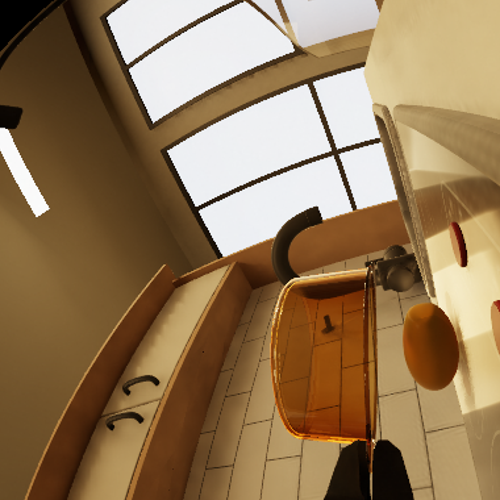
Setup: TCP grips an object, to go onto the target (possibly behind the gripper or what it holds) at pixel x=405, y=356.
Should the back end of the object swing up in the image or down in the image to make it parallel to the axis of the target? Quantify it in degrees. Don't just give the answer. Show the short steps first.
Leading end at [374, 357]
30 mm back along its center line: [311, 358]
If it were straight, that would be at [315, 371]
The difference has a component of 13.2 px up in the image
At about 2.05 px/mm, that's 13.2 / 2.05 = 6.4 mm
Its back end leans asin(6.4 / 30) = 12° that way, so its leading end points down in the image
Answer: Down, 12°

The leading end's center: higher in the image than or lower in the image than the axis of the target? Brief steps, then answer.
Leading end at [374, 357], target at [405, 356]
Gap along the axis ≈ 14.2 mm
Pushed straight on, it lands at [403, 350]
Its miss has a component of 6.8 px up in the image
Scale that way ≈ 2.13 px/mm
Offset = 6.8 / 2.13 = 3.2 mm
Answer: Higher

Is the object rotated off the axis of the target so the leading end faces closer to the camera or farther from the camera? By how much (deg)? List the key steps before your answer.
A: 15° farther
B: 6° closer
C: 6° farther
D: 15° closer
Leading end at [374, 357]
30 mm back along its center line: [311, 358]
If it were straight, that would be at [315, 371]
The difference has a component of 2.0 px closer to the camera
At about 0.66 px/mm, that's 2.0 / 0.66 = 3.0 mm
Its back end leans asin(3.0 / 30) = 6° that way, so its leading end points farther from the camera
Answer: C
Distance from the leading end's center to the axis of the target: 3.7 mm
